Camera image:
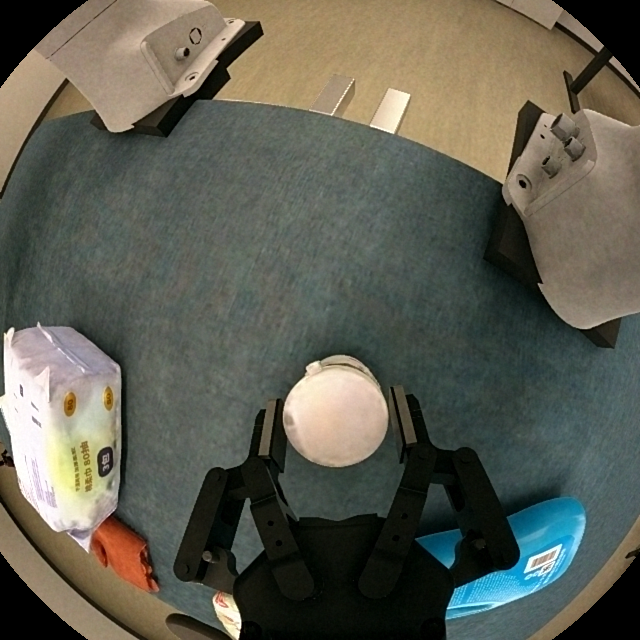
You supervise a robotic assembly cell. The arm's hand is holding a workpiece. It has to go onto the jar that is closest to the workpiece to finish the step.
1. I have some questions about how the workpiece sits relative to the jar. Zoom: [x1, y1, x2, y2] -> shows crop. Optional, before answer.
[240, 310, 430, 500]
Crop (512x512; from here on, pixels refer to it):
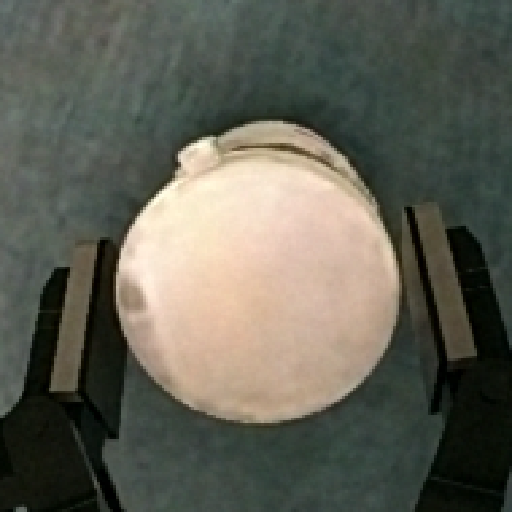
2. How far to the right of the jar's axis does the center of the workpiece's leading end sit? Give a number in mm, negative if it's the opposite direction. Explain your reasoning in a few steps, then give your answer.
Leading end at [260, 278], jar at [265, 253]
Gap along the axis ≈ 9.4 mm
Pushed straight on, it lands at [261, 264]
Its miss has a component of 3.5 px left
Scale that way ≈ 4.74 px/mm
Offset = 3.5 / 4.74 = 0.7 mm
So: -0.7
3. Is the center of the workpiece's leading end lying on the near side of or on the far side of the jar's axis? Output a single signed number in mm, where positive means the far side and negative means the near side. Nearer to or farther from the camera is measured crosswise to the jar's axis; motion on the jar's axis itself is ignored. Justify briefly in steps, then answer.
Leading end at [260, 278], jar at [265, 253]
Gap along the axis ≈ 9.4 mm
Pushed straight on, it lands at [261, 264]
Its miss has a component of 11.0 px to the far side
Scale that way ≈ 4.46 px/mm
Offset = 11.0 / 4.46 = 2.5 mm
So: 2.5
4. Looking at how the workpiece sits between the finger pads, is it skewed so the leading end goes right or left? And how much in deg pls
0 degrees
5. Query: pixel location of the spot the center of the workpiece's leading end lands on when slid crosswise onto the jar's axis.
[264, 267]
